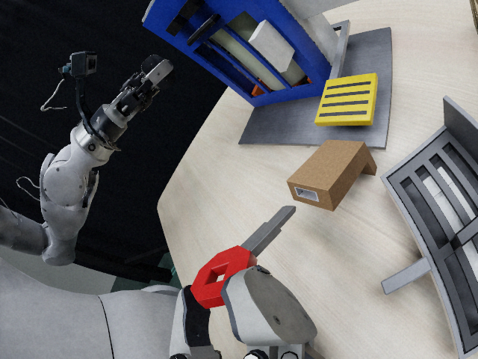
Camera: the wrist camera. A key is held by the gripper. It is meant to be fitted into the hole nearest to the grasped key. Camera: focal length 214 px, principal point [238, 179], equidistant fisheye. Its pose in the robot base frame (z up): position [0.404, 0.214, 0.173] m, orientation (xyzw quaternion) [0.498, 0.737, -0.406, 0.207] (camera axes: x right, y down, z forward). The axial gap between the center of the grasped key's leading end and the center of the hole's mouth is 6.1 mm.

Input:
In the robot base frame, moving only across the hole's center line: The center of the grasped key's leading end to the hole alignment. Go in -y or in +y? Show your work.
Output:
Move right ≈ 1.8 mm, along [0.34, 0.72, -0.60]
Move away from the camera ≈ -14.8 mm, along [0.36, -0.69, -0.63]
y: 1.8 × 0.72 + -14.8 × -0.69 = 11.5 mm
Answer: +y

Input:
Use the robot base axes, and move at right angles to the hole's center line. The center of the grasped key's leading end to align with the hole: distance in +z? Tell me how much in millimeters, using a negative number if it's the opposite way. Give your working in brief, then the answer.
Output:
Move right ≈ 1.8 mm, along [0.34, 0.72, -0.60]
Move away from the camera ≈ -14.8 mm, along [0.36, -0.69, -0.63]
z: 1.8 × -0.6 + -14.8 × -0.63 = 8.2 mm
Answer: 8.2

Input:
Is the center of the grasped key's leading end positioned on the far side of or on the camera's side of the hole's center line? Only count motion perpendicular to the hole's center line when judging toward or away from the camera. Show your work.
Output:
Leading end at [291, 206], hole at [306, 194]
Gap along the axis ≈ 6.1 mm
Pushed straight in, it lands at [296, 200]
Its miss has a component of 11.3 px away from the camera
Scale that way ≈ 0.77 px/mm
Offset = 11.3 / 0.77 = 14.7 mm
Answer: Far side

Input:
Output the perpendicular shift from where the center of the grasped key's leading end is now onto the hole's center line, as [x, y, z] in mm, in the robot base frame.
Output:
[-4.7, 11.5, 8.2]

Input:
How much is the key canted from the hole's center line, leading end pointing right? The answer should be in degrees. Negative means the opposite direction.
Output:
-1

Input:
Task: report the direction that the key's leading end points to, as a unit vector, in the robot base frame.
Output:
[-0.88, -0.01, -0.48]

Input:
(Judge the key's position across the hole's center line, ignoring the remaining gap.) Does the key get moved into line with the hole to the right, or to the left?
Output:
right

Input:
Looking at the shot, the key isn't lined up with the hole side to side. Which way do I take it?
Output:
Right
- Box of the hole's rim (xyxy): [295, 187, 317, 201]
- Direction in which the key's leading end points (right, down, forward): [0.71, -0.60, 0.37]
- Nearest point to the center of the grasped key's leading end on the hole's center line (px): [300, 200]
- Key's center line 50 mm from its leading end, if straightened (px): [239, 258]
